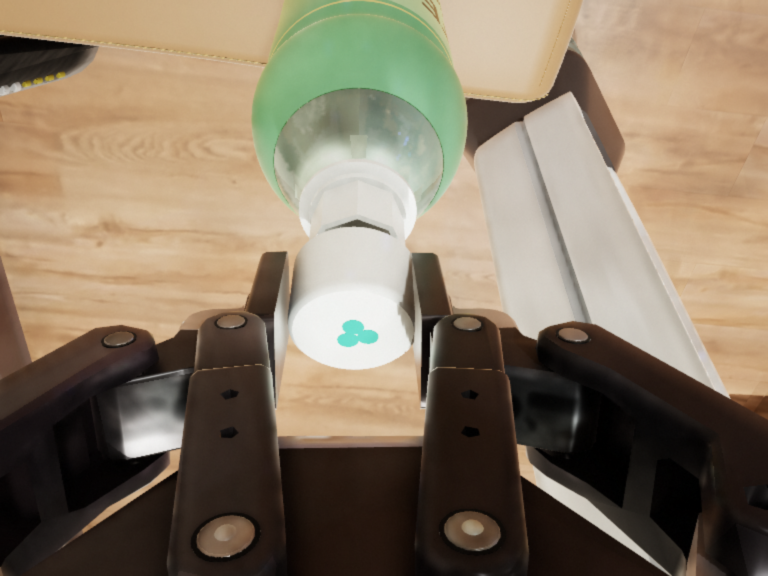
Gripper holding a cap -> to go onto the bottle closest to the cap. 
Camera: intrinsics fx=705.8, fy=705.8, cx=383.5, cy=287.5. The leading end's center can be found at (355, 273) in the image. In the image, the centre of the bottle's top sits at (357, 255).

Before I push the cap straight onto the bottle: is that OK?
No. Swing the cap's tail end 6 degrees toward the camera, pivoting on its leading end. Then guide it straight on.
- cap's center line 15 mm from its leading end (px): (353, 319)
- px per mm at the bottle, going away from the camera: 3.1
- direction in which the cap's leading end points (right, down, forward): [0.00, -0.72, 0.69]
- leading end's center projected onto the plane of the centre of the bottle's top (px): (355, 255)
